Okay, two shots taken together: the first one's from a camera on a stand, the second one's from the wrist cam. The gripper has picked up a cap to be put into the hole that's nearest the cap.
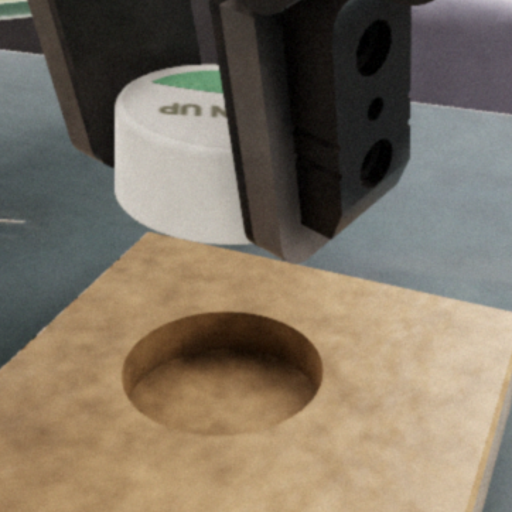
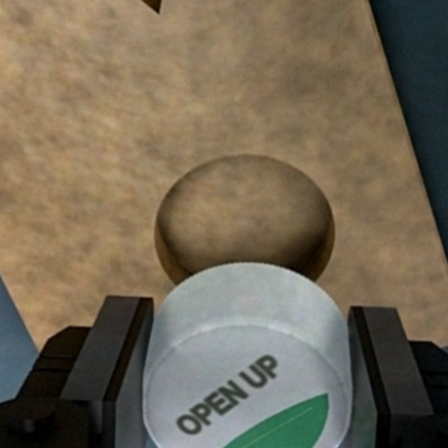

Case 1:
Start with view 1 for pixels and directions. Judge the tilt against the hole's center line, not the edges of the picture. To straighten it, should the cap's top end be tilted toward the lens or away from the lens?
Away from the lens, 2 degrees.

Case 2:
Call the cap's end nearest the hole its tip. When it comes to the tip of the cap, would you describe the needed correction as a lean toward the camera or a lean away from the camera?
Toward

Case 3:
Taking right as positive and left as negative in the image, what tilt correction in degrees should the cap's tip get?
3°

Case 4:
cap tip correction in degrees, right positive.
3

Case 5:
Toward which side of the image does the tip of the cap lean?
Left
